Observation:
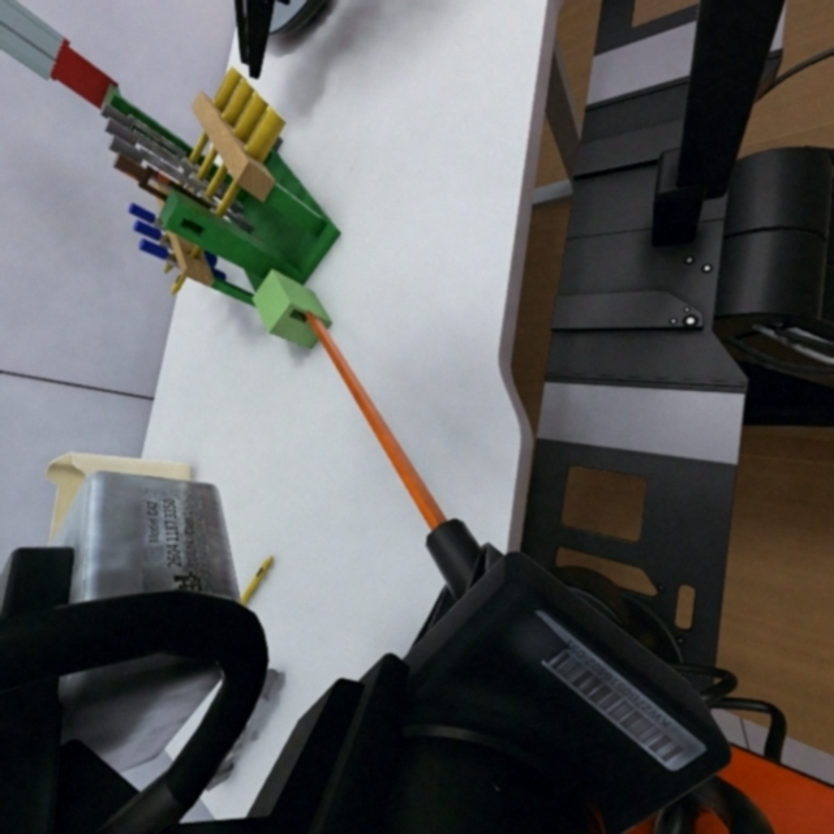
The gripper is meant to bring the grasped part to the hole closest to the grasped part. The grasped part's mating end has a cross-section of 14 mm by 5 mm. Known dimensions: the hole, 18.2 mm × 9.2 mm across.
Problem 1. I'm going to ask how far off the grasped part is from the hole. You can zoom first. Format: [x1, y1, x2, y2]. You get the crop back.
[240, 230, 380, 370]
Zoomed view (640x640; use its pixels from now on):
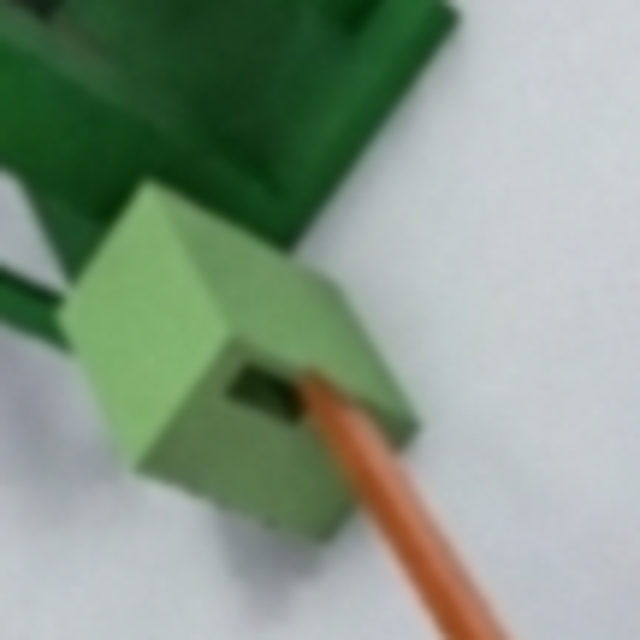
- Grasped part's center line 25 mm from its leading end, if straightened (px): (359, 449)

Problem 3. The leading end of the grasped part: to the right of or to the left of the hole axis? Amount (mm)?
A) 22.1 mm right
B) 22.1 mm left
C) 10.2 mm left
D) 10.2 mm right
D
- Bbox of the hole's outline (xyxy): [221, 360, 319, 427]
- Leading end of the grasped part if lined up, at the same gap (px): (273, 398)
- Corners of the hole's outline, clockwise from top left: (246, 360), (319, 394), (294, 427), (221, 395)
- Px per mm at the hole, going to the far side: 4.0
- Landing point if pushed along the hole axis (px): (314, 370)
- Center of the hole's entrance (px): (271, 394)

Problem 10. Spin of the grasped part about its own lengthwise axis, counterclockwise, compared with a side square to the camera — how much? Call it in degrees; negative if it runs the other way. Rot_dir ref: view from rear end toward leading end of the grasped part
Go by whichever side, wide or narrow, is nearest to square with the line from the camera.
20.9
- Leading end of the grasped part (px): (316, 374)
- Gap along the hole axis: 1.4 mm

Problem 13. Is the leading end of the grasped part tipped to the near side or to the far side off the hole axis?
Far side
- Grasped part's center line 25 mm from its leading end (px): (348, 426)

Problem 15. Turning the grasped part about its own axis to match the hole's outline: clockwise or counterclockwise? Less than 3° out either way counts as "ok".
Counterclockwise
